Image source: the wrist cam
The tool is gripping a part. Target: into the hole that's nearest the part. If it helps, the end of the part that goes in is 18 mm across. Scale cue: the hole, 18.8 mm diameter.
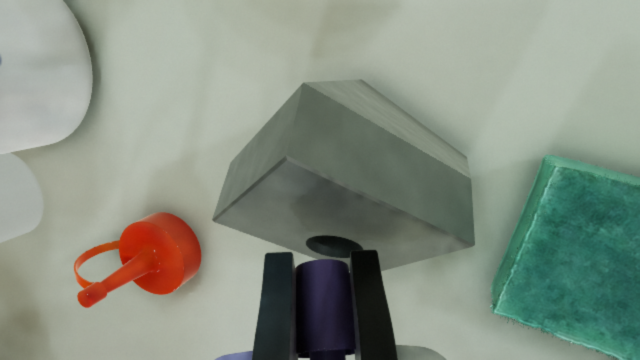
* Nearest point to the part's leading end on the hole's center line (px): [330, 278]
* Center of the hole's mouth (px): [334, 247]
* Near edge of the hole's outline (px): [336, 236]
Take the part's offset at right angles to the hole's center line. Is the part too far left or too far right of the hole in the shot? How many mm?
Left, 3.0 mm
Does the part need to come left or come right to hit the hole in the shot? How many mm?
Right, 3.0 mm
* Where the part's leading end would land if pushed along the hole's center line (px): [326, 234]
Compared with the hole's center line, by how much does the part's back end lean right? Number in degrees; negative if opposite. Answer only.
12
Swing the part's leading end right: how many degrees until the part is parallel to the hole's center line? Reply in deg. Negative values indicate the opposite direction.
12
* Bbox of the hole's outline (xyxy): [305, 235, 363, 257]
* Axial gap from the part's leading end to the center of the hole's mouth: 10.2 mm
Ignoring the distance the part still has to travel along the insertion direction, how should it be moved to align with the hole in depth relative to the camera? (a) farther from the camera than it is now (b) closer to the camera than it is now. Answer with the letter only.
a
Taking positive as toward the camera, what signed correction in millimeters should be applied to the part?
-9.4 mm
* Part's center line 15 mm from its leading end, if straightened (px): [313, 321]
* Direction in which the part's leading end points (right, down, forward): [-0.06, -0.86, 0.50]
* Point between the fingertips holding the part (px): [323, 277]
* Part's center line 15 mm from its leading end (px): [325, 321]
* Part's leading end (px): [321, 267]
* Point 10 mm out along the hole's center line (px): [330, 277]
